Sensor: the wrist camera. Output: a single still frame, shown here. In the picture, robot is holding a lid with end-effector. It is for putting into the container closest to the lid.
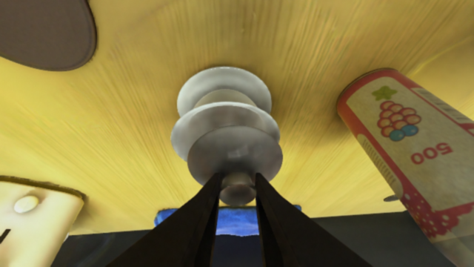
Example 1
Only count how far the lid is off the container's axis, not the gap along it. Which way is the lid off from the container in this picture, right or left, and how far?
Right, 6.3 mm

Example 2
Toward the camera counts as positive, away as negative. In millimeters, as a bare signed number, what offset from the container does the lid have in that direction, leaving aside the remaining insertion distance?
-5.9

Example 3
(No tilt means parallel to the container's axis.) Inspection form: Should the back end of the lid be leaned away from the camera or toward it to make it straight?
The back end should be leaned 12° away from the camera.
